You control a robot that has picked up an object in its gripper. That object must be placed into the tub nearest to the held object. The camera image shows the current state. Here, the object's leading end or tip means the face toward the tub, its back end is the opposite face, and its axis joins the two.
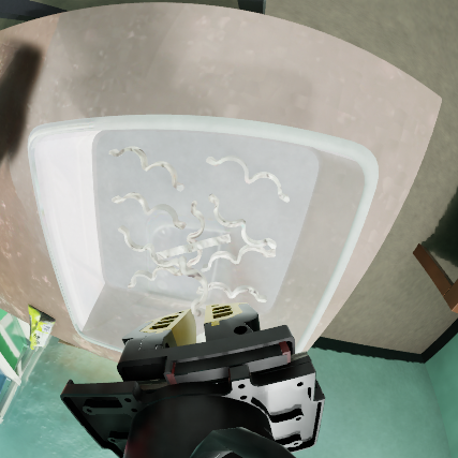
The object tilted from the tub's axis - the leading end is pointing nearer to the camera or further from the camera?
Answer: further
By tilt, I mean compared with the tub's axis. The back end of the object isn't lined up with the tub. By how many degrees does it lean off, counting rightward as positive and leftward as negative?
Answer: +7°
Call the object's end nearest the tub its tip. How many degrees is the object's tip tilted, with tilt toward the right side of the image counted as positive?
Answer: -7°
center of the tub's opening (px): (170, 284)
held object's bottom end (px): (199, 304)
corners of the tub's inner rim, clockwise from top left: (26, 137), (370, 161), (277, 382), (80, 337)
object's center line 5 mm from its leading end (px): (199, 308)
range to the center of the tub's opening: 19.2 cm
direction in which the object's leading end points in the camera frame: [0.04, -0.39, 0.92]
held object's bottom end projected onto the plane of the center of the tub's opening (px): (202, 295)
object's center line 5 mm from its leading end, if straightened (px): (198, 309)
